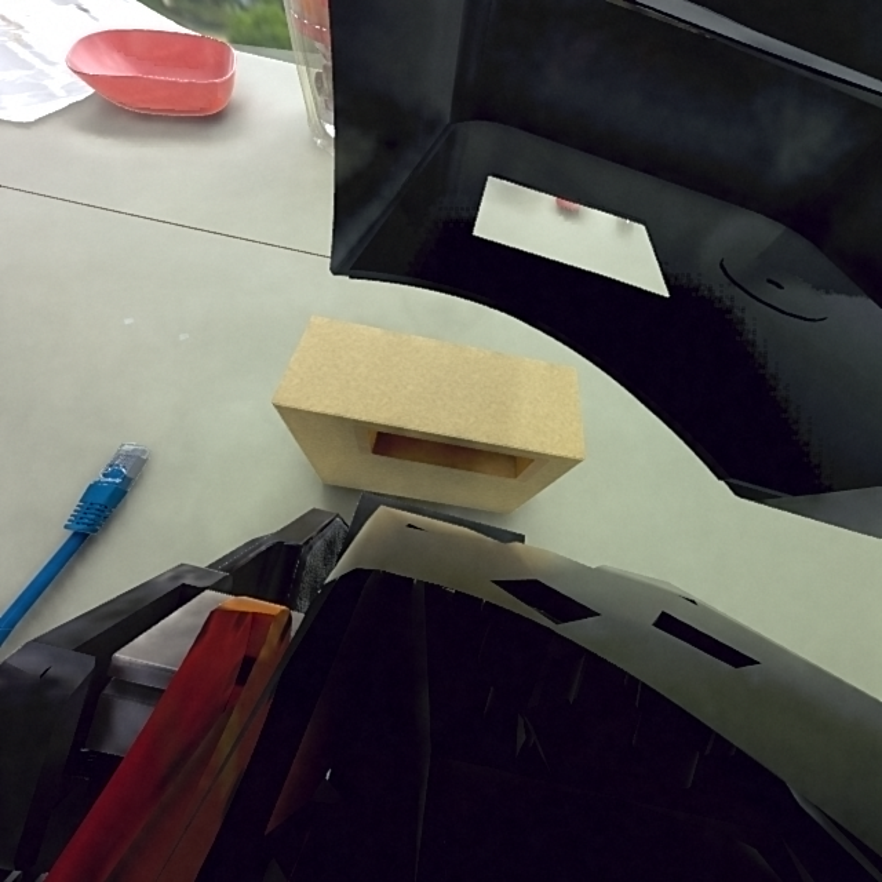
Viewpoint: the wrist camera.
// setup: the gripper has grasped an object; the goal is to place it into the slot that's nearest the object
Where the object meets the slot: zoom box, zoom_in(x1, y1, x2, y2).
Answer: zoom_in(310, 290, 620, 600)
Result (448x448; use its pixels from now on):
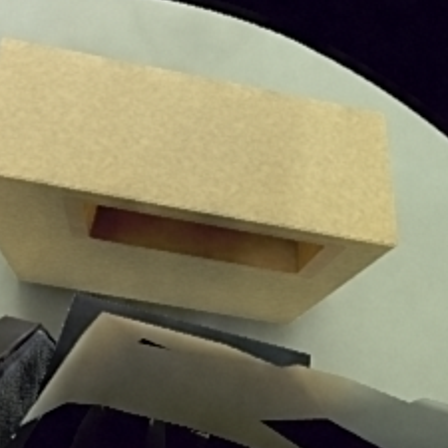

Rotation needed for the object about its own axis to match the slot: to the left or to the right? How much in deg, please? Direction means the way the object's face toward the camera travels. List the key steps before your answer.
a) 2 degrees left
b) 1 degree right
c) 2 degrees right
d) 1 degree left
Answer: Across its leading end, its midline runs from (75,305) to (296,363)
Matched to the slot, that would run from (76,307) to (298,362)
So it's rolled about 2° to the right
=> a

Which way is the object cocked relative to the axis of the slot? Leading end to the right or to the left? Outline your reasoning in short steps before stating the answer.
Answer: Leading end at (187,335)
10 mm back along its center line: (179,376)
If it were straight, that would be at (182,377)
The difference has a component of 3.2 px to the left
At about 4.3 px/mm, that's 3.2 / 4.3 = 0.7 mm
Its back end leans asin(0.7 / 10) = 4° that way, so its leading end points to the right
=> Right

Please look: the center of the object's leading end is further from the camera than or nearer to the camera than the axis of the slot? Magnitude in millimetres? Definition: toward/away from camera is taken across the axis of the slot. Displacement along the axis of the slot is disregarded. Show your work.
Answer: Leading end at (187,335), slot at (199,241)
Gap along the axis ≈ 21.1 mm
Pushed straight in, it lands at (197,256)
Its miss has a component of 15.0 px further from the camera
Scale that way ≈ 1.61 px/mm
Offset = 15.0 / 1.61 = 9.3 mm
=> Further, 9.3 mm

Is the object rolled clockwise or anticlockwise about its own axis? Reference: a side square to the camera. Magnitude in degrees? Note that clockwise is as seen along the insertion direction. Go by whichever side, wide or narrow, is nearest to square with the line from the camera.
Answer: Clockwise, 7 degrees

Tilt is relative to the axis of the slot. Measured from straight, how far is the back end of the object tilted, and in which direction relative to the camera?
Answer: 4°, toward the camera

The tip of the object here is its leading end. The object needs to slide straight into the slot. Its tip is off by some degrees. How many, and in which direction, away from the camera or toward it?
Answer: 4 degrees, away from the camera.

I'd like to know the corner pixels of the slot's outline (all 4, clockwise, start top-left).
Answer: (83,201), (325,245), (296,274), (88,237)

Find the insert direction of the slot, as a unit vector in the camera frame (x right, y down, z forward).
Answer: [0.13, -0.87, 0.47]

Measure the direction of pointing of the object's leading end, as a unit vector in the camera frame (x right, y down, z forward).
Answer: [0.20, -0.82, 0.54]

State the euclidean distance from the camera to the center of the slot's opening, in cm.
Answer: 11.0 cm
